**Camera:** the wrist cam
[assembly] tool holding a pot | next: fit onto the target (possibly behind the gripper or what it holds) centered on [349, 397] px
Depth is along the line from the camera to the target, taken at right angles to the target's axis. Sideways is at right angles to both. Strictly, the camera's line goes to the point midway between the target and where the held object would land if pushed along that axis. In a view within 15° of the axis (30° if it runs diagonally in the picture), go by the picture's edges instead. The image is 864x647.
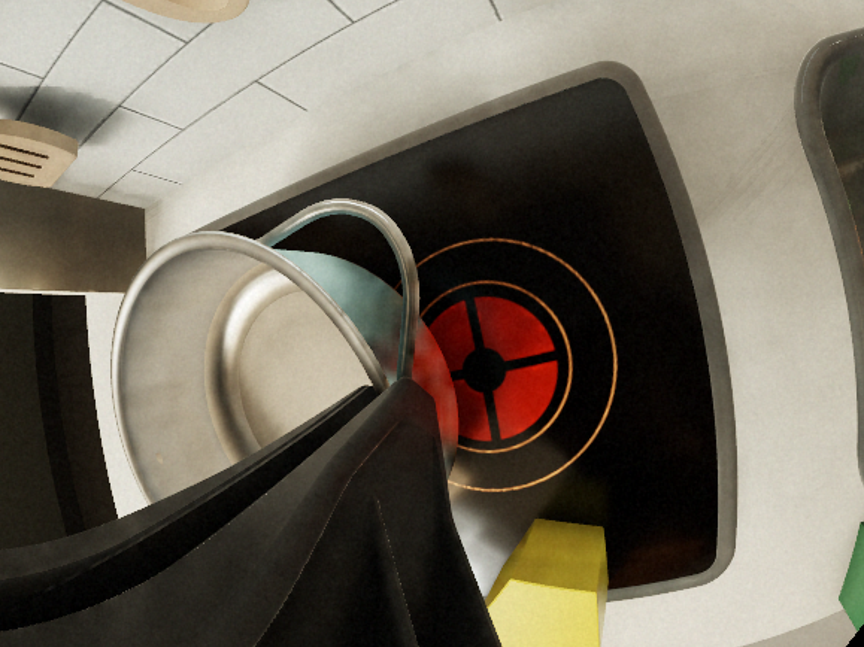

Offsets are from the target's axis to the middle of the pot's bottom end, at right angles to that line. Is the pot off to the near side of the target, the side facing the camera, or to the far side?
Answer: far
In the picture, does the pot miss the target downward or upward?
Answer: It misses upward in the picture.
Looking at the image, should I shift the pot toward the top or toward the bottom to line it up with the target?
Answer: Shift it toward the bottom of the image.
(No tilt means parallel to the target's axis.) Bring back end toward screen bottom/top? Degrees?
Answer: Toward screen top, 6°
